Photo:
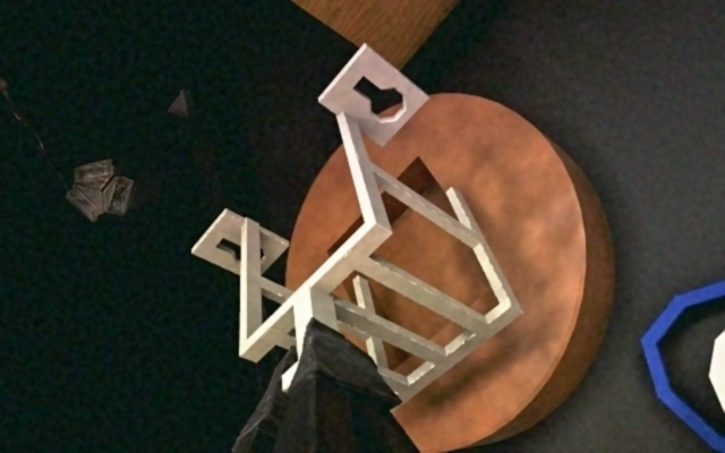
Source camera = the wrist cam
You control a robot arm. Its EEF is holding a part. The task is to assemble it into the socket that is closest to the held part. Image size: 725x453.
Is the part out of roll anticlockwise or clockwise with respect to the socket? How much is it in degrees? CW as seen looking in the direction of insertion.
1° clockwise
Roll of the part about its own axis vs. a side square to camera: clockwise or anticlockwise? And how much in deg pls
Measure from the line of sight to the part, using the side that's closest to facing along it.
31° clockwise
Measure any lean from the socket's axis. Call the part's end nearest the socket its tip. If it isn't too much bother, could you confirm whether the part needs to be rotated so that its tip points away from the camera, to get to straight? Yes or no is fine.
Yes
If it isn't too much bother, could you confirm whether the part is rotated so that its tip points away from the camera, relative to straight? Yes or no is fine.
No
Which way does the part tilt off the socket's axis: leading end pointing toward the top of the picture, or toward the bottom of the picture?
down
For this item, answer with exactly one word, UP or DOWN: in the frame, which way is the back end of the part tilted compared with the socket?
UP
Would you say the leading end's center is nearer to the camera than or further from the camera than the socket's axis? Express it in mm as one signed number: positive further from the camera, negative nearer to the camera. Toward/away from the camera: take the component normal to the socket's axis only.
-27.1
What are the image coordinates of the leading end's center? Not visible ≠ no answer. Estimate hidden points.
(429, 296)
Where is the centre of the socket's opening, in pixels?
(403, 262)
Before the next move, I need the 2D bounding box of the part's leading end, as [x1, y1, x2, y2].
[362, 193, 524, 413]
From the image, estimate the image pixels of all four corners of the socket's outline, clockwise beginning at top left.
(418, 155), (505, 276), (387, 375), (326, 251)
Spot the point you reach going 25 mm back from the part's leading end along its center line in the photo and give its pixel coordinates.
(386, 273)
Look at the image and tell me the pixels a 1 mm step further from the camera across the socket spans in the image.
1.7
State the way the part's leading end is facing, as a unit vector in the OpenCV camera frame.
[0.74, 0.44, 0.51]
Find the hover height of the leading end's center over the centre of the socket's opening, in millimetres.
12.6
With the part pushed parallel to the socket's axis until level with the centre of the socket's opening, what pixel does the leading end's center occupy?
(445, 299)
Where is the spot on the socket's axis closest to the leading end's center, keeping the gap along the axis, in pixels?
(387, 257)
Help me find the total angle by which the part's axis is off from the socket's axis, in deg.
19
